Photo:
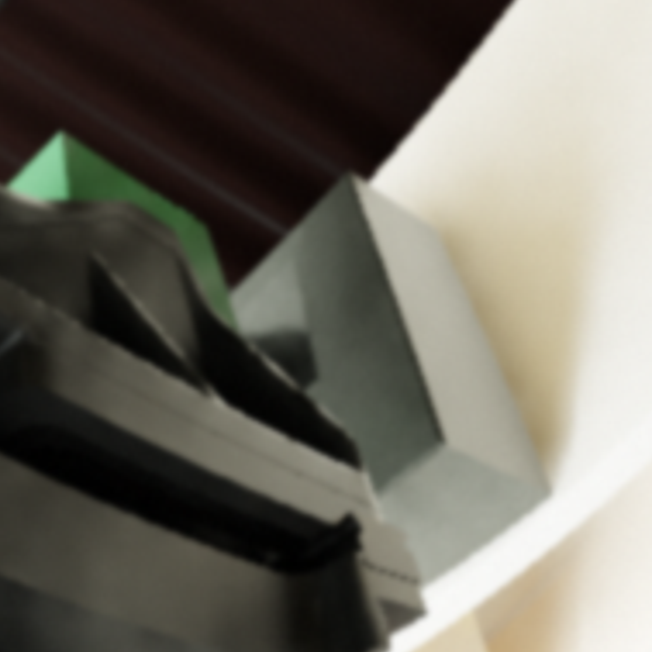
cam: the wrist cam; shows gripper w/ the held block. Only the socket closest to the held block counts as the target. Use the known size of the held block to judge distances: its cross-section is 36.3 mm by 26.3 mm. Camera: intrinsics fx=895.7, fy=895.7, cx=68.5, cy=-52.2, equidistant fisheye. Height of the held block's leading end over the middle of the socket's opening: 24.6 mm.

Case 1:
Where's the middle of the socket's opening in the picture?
(258, 357)
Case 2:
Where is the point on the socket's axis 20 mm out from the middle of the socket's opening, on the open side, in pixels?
(184, 317)
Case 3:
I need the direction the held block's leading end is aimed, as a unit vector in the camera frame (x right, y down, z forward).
[0.77, 0.59, 0.26]
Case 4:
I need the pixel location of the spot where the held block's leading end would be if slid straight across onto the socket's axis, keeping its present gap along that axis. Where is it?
(166, 307)
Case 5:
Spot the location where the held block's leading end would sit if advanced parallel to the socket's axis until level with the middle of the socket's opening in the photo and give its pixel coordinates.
(272, 374)
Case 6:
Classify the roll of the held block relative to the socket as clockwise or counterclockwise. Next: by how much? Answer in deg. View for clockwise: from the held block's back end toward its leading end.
3° counterclockwise
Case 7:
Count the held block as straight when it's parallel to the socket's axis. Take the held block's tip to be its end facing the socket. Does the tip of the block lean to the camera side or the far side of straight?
It leans to the far side, by 10°.
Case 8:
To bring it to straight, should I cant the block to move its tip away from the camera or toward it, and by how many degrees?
Tip toward the camera, 10°
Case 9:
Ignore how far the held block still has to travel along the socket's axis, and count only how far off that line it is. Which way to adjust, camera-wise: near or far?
Far.
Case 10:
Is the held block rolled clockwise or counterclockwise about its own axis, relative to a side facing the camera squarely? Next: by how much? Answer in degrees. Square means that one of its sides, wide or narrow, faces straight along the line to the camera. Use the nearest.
31° clockwise
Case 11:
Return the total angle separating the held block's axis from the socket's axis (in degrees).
10
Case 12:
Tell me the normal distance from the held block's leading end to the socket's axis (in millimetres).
9.2
